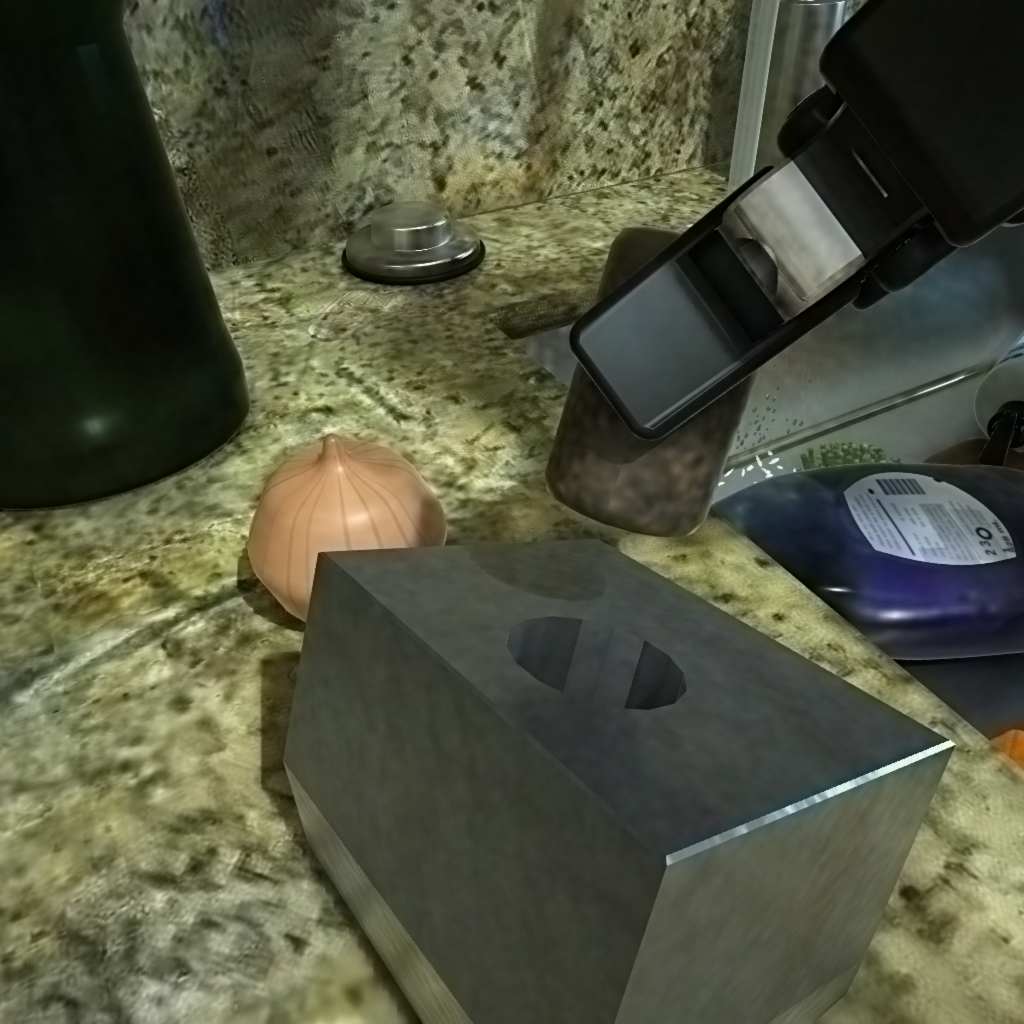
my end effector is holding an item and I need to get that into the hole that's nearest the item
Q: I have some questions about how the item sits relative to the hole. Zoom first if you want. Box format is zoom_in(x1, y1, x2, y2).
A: zoom_in(380, 440, 790, 850)
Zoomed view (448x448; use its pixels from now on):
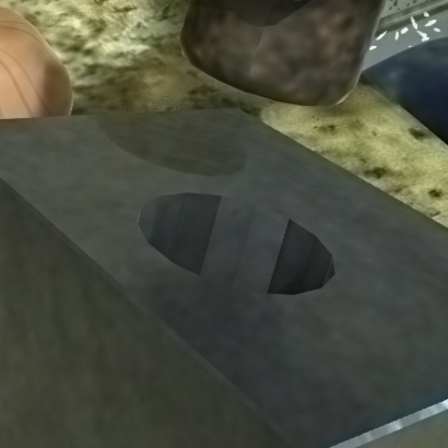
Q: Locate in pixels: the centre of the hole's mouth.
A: (236,239)
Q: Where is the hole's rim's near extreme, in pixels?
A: (224,285)
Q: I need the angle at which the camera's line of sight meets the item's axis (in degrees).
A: 76.5°
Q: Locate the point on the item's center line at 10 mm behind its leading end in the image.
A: (278,23)
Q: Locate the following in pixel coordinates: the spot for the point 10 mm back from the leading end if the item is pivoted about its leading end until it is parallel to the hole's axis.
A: (276,22)
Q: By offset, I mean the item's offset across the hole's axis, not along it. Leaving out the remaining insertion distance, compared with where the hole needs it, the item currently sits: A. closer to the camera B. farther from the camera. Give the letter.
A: B
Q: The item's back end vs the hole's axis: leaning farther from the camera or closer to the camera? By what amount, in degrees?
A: farther, 1.5°
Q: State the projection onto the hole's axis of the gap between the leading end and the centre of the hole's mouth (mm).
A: 23.5 mm
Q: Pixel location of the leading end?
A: (260,80)
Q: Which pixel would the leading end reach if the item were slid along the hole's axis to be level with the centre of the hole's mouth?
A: (225,208)
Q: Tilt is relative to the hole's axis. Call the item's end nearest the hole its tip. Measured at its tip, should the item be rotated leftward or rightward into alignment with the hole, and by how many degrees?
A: Rightward, 2.3°
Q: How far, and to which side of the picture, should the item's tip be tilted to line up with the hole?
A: 2.3° to the right
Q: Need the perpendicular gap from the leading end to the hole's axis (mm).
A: 11.0 mm
